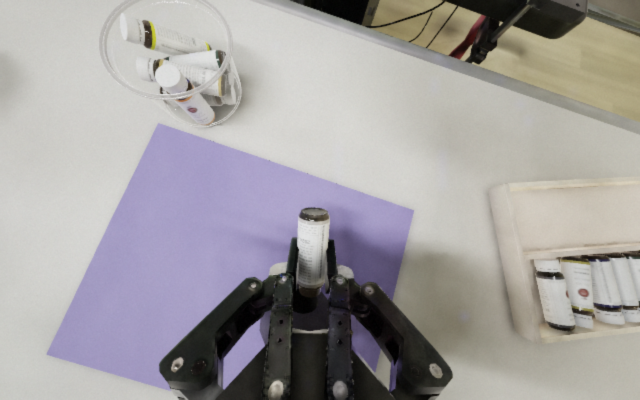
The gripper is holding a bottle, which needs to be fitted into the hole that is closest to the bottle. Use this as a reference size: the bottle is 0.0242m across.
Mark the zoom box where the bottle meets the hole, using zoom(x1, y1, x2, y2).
zoom(220, 160, 390, 330)
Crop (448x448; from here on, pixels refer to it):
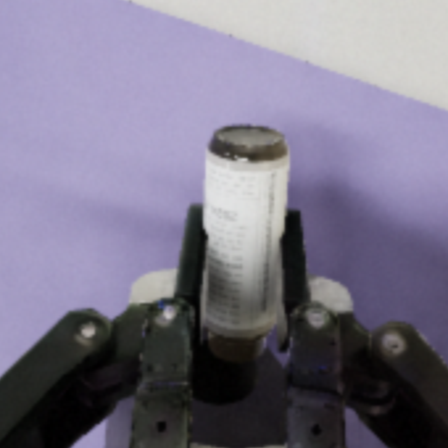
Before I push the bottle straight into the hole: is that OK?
No. Swing the bottle's rear end 6° right and 3° toward the camera, pivoting on its leading end. Shift the bottle 5.1 mm left. Then slide it straight in.
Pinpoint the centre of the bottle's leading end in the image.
[237, 342]
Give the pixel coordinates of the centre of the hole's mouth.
[216, 369]
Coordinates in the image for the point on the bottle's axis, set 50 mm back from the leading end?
[245, 198]
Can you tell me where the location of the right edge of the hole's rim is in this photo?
[258, 377]
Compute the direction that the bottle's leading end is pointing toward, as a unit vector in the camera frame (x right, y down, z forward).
[-0.06, 0.97, 0.25]
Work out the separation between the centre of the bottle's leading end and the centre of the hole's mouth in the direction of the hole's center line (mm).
11.7 mm
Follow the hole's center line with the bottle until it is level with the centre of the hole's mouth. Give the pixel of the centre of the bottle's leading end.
[232, 371]
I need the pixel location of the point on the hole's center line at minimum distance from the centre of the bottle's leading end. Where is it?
[221, 340]
